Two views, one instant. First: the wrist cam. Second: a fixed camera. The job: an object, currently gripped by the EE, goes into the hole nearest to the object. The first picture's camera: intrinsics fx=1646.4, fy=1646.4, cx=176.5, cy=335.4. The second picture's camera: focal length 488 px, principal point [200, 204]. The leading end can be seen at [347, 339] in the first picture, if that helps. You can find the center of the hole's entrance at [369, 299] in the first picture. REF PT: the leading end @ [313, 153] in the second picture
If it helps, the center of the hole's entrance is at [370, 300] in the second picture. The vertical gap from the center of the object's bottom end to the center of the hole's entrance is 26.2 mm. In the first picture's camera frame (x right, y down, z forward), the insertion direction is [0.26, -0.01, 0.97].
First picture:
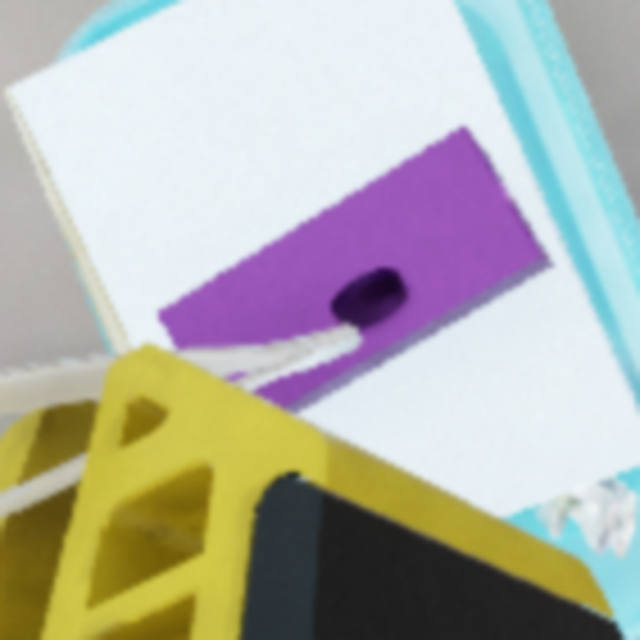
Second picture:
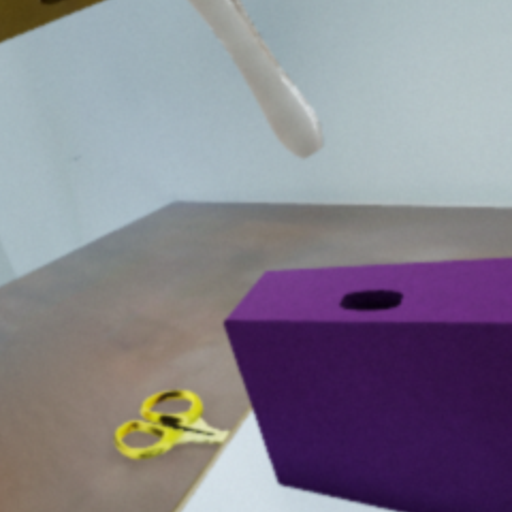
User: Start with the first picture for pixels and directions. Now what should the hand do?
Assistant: Swing the object's rear end 18 deg right and 7 deg up in the image, pivoting on its leading end. Shift the object 1.5 mm left and 4.6 mm up in the image. Then guide it straight in.
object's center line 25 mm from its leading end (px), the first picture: [228, 375]
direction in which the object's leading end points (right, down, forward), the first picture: [0.54, -0.14, 0.83]
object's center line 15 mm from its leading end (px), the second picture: [256, 63]
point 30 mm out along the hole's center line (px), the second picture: [323, 118]
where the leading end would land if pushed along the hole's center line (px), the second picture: [356, 316]
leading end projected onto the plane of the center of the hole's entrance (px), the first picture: [381, 336]
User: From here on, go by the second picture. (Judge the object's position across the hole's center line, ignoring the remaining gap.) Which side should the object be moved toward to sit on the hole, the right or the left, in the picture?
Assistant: right
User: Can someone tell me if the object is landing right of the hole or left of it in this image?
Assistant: It's landing left of it.
